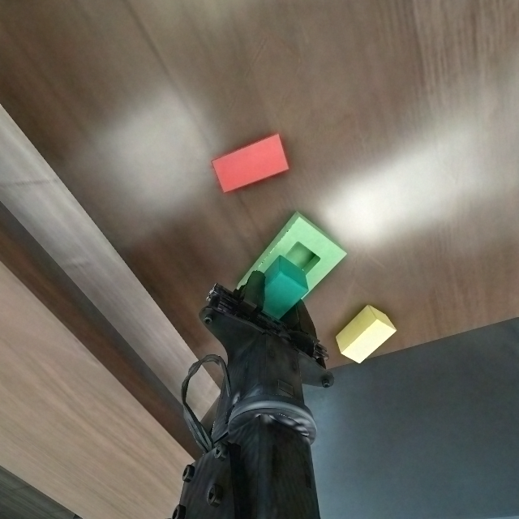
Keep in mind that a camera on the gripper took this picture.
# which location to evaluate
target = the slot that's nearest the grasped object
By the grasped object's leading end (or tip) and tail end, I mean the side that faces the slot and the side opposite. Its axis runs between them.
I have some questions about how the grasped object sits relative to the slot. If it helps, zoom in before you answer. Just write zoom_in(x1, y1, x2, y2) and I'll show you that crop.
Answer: zoom_in(180, 200, 350, 370)
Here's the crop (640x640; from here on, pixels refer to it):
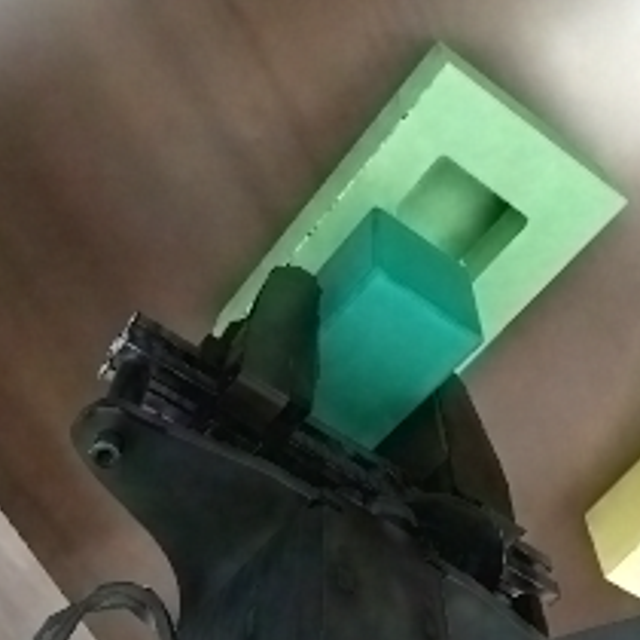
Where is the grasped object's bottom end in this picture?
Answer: (346, 321)
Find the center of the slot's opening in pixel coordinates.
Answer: (411, 271)
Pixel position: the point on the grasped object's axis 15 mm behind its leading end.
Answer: (344, 358)
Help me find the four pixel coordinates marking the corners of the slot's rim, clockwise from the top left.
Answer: (442, 152), (532, 219), (384, 377), (299, 320)
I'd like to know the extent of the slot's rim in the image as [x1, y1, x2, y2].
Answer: [299, 152, 532, 377]
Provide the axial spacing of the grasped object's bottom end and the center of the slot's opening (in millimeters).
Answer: 22.7
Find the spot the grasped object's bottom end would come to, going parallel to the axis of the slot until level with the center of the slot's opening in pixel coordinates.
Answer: (347, 279)
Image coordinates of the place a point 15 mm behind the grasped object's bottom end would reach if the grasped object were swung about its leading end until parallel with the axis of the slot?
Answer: (345, 354)
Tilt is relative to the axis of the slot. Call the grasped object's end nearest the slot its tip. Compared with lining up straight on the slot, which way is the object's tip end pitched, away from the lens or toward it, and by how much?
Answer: Toward the lens, 4°
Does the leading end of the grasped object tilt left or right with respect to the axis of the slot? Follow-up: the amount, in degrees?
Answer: 1 deg right
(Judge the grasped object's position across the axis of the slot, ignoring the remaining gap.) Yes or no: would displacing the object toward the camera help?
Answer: Yes
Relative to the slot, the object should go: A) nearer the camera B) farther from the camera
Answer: A
